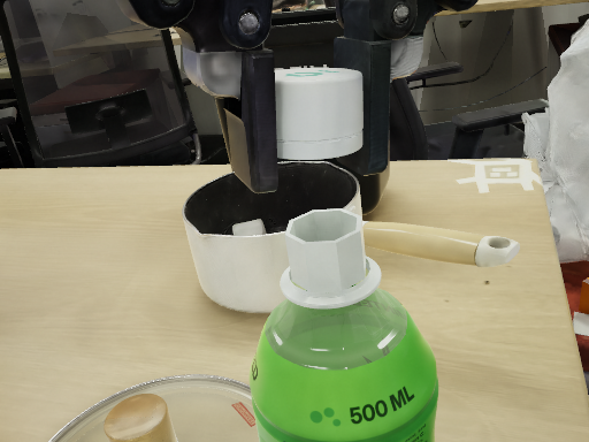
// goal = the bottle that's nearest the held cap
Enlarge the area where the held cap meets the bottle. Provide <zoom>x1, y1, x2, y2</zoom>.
<zoom>170, 0, 460, 290</zoom>
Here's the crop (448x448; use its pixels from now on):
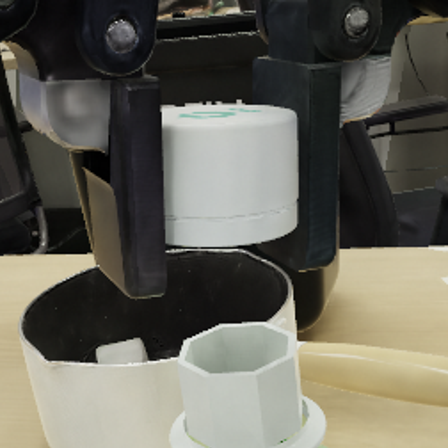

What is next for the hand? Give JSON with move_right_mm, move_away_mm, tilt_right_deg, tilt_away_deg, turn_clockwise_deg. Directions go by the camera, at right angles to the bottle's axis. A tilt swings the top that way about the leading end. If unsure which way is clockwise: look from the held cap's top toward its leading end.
{"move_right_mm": 0.9, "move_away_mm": 0.1, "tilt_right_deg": -5, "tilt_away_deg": -5, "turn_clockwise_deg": 0}
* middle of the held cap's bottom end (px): (216, 227)
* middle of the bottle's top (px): (236, 347)
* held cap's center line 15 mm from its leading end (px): (214, 145)
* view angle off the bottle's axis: 63°
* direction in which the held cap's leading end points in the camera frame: [0.04, 0.93, 0.36]

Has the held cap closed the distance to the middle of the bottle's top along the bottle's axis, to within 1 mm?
no
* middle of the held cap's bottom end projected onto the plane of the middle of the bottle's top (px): (232, 348)
